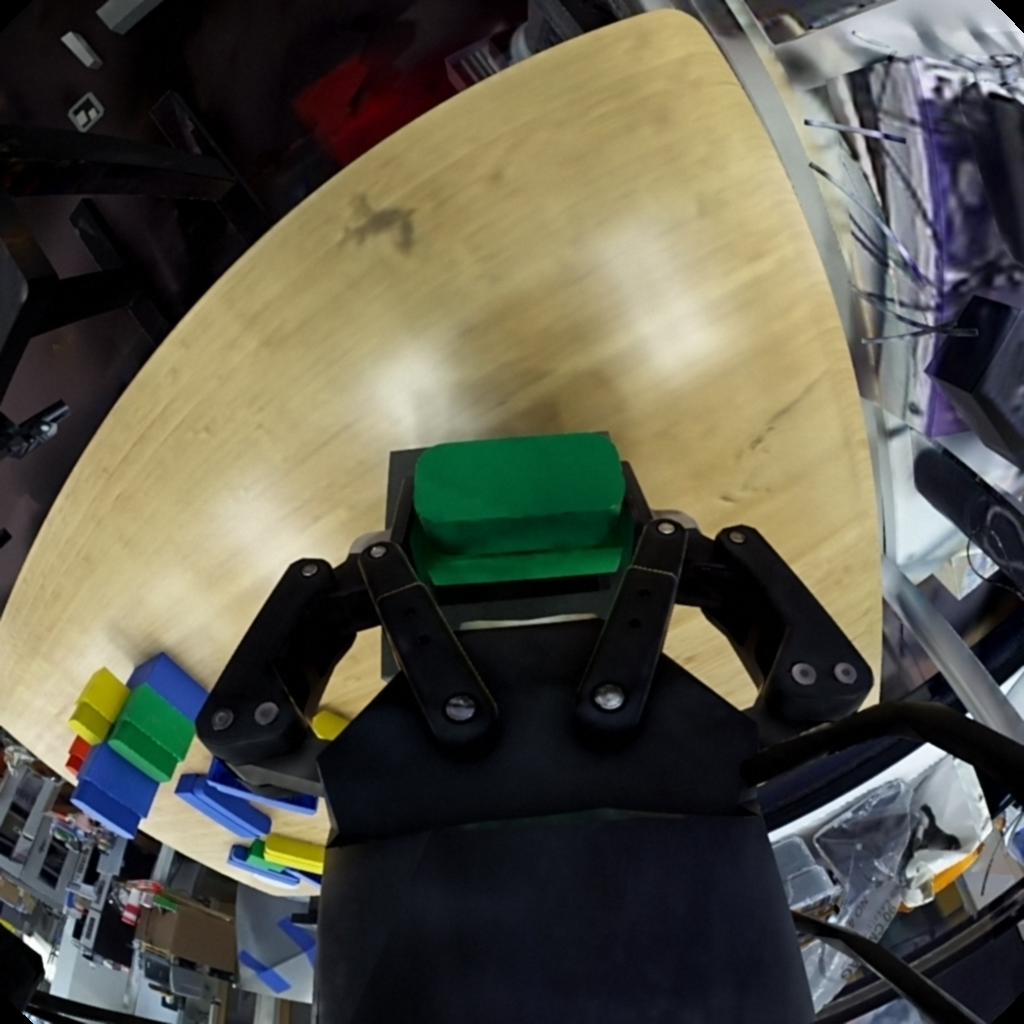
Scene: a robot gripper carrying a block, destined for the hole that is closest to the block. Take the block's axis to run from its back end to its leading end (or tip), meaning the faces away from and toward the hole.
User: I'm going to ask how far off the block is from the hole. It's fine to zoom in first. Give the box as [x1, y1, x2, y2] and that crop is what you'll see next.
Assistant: [360, 370, 690, 700]
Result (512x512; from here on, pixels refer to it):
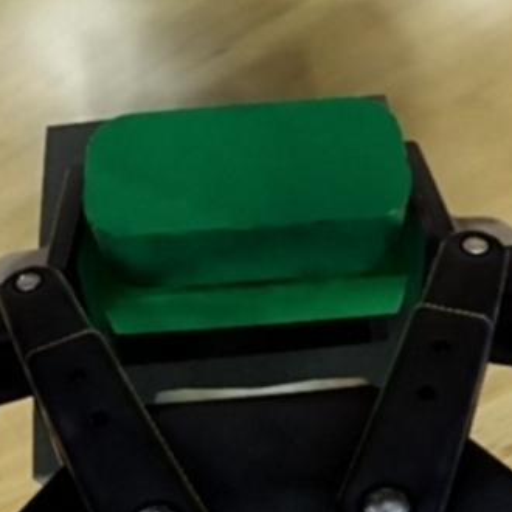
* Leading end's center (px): (252, 262)
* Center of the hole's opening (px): (240, 286)
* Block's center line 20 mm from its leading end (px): (249, 216)
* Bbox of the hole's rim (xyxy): [103, 210, 390, 367]
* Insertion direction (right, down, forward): [0.04, 0.51, 0.86]
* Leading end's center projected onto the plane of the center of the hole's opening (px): (253, 287)
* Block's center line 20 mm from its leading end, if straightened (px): (250, 216)
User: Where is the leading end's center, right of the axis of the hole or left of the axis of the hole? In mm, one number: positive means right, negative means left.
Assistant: 3
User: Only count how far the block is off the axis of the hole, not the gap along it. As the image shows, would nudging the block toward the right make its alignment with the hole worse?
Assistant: Yes
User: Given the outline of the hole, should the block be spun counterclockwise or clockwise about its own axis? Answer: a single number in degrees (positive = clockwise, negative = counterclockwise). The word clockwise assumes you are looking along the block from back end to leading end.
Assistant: -1
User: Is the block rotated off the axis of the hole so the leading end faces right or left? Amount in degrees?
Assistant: 1 degree right
